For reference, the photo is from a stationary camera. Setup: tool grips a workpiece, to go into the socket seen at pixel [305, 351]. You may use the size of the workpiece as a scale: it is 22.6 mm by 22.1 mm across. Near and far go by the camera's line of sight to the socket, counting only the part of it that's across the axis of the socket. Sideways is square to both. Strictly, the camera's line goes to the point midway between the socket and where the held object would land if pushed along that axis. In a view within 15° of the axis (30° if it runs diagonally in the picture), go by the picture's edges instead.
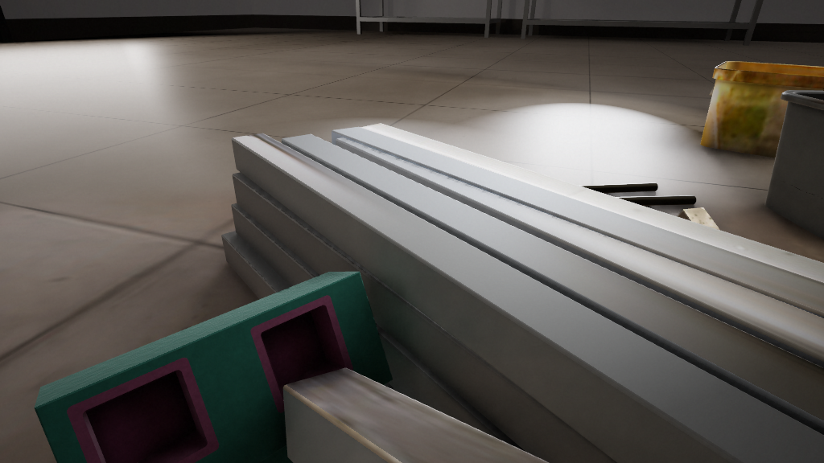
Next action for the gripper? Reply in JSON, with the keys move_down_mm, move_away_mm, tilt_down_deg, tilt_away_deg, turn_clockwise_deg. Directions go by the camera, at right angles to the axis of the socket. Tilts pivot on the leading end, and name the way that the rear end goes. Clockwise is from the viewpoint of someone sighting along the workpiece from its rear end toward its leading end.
{"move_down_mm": -14.6, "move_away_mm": -9.9, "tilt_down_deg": -3, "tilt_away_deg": -2, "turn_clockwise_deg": -13}

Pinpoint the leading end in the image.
(319, 411)

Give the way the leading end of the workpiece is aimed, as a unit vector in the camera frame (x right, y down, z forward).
[-0.61, 0.01, 0.79]

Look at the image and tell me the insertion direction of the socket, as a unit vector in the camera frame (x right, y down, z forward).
[-0.60, 0.07, 0.80]

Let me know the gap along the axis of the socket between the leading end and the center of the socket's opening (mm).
7.7

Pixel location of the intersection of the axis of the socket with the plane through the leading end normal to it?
(315, 355)

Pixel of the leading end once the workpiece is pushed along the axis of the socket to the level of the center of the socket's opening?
(308, 405)
